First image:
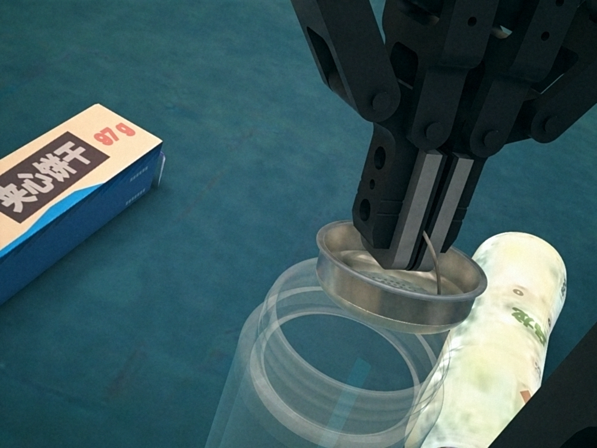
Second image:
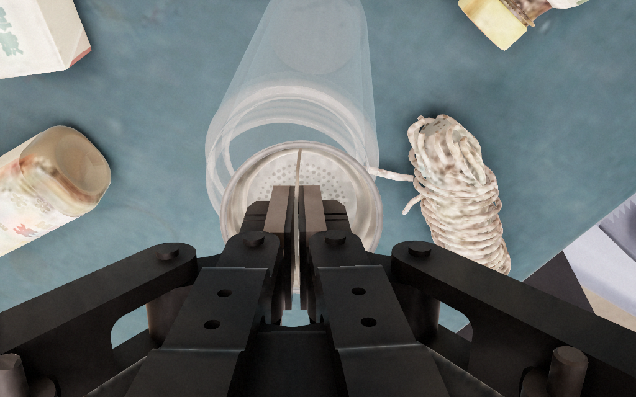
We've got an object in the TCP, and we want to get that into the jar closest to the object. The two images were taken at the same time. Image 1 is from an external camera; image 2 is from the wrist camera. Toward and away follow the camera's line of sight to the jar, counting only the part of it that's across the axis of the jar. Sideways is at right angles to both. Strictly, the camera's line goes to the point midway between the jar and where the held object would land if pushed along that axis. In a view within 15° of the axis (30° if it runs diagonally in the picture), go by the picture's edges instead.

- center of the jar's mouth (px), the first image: [361, 320]
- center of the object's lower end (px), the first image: [388, 301]
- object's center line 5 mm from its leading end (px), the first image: [393, 286]
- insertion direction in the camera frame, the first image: [-0.26, 0.75, 0.61]
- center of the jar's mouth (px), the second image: [286, 190]
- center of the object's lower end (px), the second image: [301, 205]
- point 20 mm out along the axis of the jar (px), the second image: [280, 225]
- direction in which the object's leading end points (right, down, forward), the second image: [-0.03, -0.31, 0.95]
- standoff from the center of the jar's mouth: 8.4 mm
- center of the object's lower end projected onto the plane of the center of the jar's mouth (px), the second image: [303, 191]
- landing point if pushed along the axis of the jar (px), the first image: [379, 320]

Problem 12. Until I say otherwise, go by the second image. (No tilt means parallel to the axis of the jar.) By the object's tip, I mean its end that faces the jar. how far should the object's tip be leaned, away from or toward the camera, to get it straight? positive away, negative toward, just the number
-18°

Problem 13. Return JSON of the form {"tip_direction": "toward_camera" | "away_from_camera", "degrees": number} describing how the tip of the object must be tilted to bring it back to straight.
{"tip_direction": "toward_camera", "degrees": 18}

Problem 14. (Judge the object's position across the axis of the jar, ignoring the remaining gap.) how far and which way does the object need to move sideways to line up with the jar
6.1 mm left

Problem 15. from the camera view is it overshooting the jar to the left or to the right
to the right

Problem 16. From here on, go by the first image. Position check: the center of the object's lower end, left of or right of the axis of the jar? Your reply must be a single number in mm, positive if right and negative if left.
5.1

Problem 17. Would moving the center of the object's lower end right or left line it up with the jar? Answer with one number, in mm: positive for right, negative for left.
-5.1
